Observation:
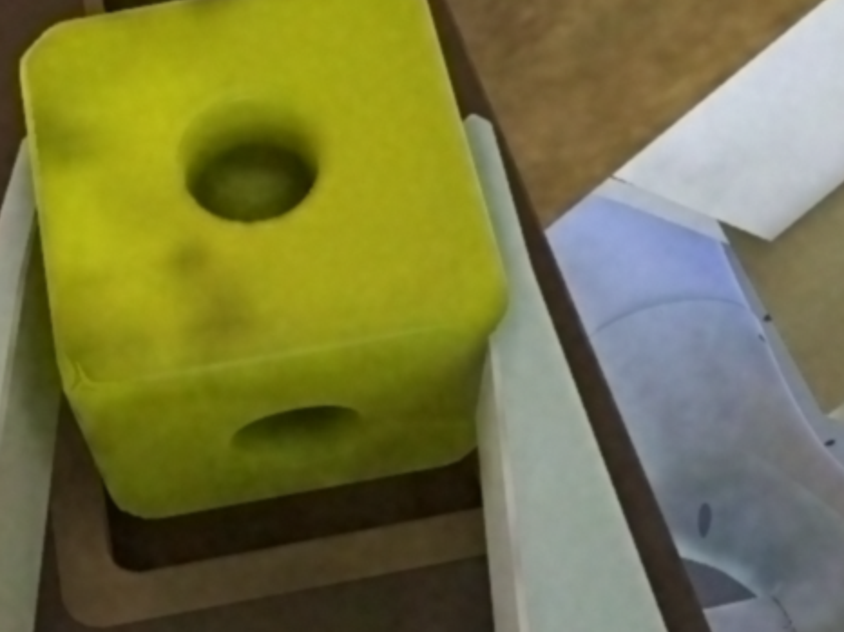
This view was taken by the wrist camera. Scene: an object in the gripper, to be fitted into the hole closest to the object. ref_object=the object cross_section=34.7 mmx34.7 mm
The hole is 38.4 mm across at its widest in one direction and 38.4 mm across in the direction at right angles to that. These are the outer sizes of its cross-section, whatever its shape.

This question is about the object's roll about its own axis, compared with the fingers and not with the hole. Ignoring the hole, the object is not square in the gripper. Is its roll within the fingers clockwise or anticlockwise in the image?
Anticlockwise
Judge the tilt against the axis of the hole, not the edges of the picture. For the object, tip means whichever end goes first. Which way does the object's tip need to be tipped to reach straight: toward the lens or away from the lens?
Toward the lens, by 13°.
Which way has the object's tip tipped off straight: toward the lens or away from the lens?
Away from the lens, by 13°.
